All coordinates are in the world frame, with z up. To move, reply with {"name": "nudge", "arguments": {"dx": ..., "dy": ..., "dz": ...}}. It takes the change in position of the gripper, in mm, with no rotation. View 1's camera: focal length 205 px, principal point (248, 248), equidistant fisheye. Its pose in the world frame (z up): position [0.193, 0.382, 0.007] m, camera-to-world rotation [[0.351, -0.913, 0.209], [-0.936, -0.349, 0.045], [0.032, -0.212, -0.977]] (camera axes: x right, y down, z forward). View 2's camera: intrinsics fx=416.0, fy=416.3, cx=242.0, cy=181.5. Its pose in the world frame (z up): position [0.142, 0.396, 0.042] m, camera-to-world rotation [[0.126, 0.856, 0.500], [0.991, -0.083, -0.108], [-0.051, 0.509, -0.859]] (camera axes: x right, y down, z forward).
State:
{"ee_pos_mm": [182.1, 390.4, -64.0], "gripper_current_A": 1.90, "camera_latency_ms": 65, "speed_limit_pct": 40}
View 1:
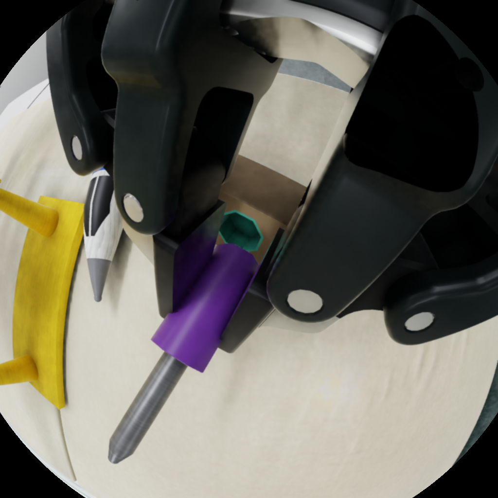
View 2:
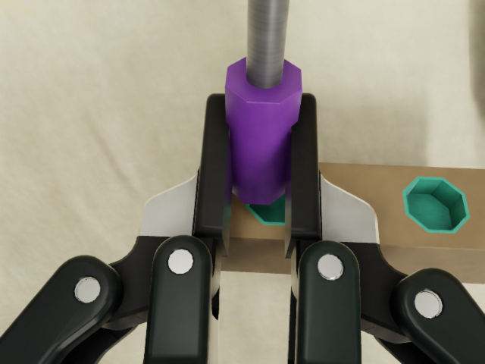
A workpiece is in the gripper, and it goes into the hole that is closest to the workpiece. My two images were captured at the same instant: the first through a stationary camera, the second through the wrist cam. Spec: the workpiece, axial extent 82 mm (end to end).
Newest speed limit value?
40%

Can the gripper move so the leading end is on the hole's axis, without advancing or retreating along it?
{"name": "nudge", "arguments": {"dx": -0.4, "dy": 6.6, "dz": -2.3}}
